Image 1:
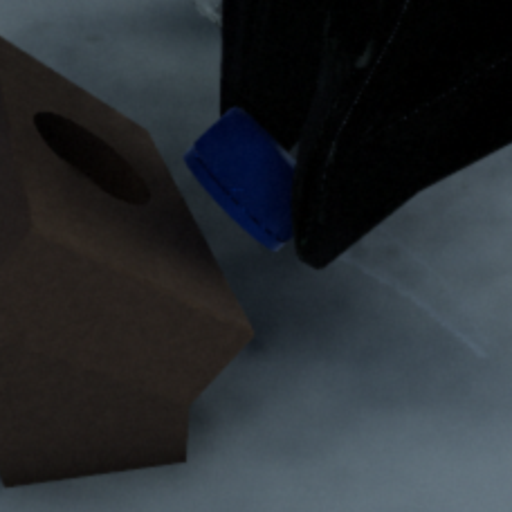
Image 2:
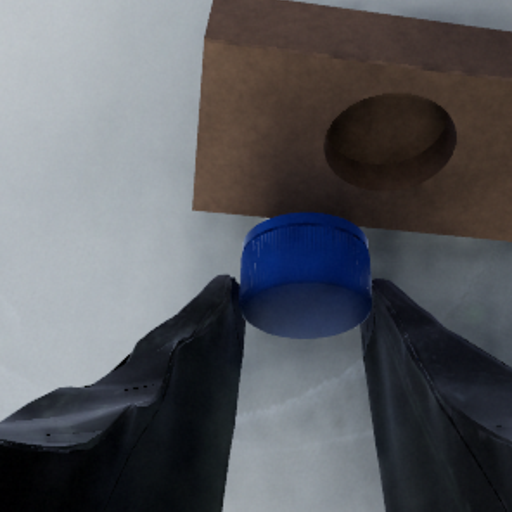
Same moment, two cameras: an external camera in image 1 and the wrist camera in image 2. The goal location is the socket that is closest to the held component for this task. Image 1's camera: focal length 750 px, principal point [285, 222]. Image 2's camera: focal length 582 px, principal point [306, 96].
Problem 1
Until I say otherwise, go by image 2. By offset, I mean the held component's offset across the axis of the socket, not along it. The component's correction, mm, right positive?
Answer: 21.6 mm
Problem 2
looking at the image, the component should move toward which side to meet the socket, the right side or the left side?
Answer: the right side
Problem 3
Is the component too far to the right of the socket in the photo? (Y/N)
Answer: N
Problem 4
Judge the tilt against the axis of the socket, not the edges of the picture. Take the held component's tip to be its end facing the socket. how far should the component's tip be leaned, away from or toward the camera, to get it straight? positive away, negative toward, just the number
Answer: +7°
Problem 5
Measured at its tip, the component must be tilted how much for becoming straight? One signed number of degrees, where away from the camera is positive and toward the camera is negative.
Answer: +7°
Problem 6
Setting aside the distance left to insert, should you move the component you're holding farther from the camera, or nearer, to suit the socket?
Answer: Nearer
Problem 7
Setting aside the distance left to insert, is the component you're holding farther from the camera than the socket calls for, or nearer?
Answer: Farther
